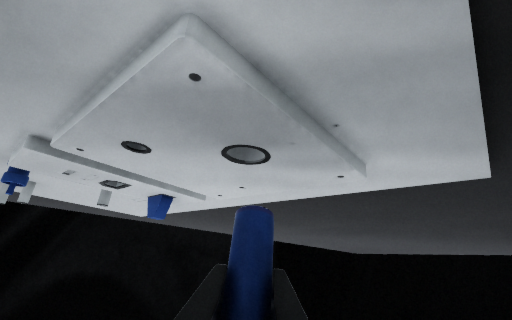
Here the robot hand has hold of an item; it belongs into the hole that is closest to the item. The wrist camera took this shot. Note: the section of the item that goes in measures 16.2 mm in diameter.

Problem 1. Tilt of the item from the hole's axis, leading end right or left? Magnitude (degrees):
1 degree right
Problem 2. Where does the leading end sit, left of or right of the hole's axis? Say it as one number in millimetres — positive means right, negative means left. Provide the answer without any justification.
6.2
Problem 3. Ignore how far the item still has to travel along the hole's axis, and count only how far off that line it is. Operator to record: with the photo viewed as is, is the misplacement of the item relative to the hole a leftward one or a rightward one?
Rightward
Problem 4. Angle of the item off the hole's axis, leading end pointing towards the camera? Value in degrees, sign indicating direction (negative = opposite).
-19
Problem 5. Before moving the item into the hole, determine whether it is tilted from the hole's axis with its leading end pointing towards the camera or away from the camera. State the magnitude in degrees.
19 degrees away
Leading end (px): [254, 214]
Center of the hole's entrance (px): [246, 155]
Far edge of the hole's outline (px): [245, 162]
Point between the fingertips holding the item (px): [253, 271]
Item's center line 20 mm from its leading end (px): [250, 263]
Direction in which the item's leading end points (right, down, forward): [0.08, -0.75, 0.66]
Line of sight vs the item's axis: 61 degrees
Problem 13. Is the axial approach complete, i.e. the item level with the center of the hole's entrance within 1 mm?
No
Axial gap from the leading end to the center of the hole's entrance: 25.1 mm
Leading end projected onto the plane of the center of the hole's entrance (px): [259, 159]
